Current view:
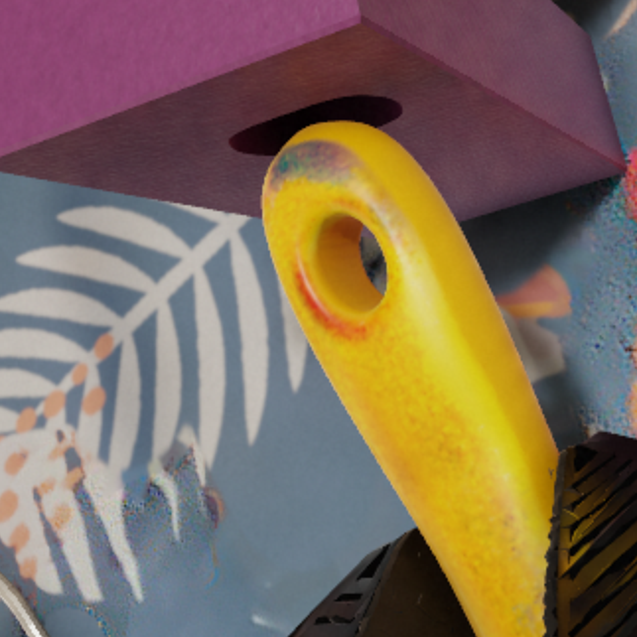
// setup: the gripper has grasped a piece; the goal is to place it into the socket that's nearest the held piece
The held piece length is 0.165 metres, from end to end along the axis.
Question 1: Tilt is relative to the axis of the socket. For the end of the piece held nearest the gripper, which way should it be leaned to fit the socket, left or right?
left
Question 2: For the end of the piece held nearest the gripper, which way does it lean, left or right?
right
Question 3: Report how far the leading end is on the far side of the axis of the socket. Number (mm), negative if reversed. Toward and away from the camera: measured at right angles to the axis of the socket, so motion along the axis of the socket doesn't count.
-10.1
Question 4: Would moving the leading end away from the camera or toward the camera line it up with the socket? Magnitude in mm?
Away, 10.1 mm
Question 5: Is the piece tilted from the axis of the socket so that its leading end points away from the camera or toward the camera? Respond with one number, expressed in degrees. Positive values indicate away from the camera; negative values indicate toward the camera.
1
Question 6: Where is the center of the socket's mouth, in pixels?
(316, 127)
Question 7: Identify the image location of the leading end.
(306, 127)
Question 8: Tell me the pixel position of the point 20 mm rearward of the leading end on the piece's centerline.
(389, 293)
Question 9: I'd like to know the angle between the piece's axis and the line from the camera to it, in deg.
73°
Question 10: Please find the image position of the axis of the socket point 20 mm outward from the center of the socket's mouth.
(350, 294)
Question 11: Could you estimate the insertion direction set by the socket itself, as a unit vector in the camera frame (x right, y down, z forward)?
[-0.22, -0.93, 0.29]
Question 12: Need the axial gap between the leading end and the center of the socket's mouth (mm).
2.8 mm
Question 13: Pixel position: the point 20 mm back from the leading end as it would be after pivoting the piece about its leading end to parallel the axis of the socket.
(342, 310)
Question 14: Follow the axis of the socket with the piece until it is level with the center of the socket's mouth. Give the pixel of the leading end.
(301, 103)
